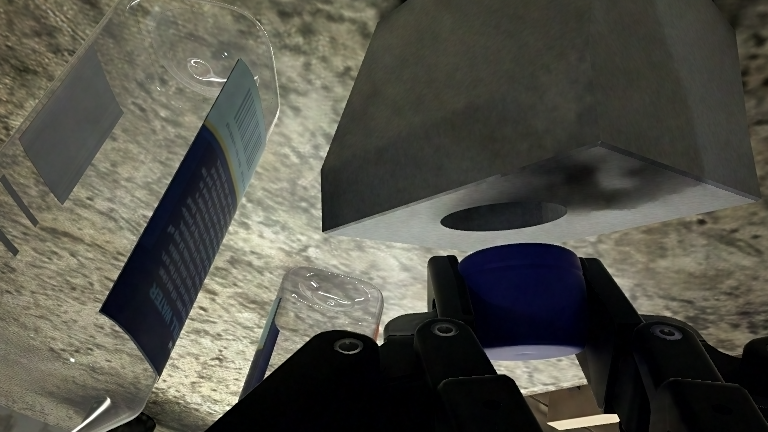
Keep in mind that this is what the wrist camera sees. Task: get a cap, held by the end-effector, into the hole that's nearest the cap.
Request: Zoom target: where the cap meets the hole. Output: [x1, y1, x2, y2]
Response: [390, 150, 660, 420]
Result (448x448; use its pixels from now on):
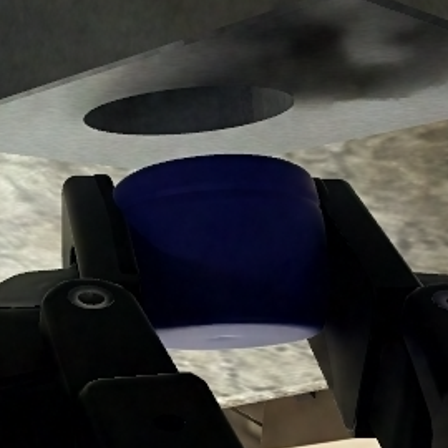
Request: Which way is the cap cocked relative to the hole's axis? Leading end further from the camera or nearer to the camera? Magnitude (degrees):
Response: Further, 7°
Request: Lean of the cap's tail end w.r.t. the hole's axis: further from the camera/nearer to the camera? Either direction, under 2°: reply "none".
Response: Nearer
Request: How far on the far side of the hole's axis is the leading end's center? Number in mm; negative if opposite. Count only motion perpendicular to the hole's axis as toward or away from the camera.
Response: -0.7
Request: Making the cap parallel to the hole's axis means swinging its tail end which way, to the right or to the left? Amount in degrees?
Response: 0°
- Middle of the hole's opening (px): (187, 112)
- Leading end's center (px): (209, 181)
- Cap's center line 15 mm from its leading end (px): (219, 280)
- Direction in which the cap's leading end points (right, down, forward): [-0.02, -0.93, 0.35]
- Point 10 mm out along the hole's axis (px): (193, 176)
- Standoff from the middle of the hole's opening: 11.1 mm
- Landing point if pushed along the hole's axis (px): (202, 110)
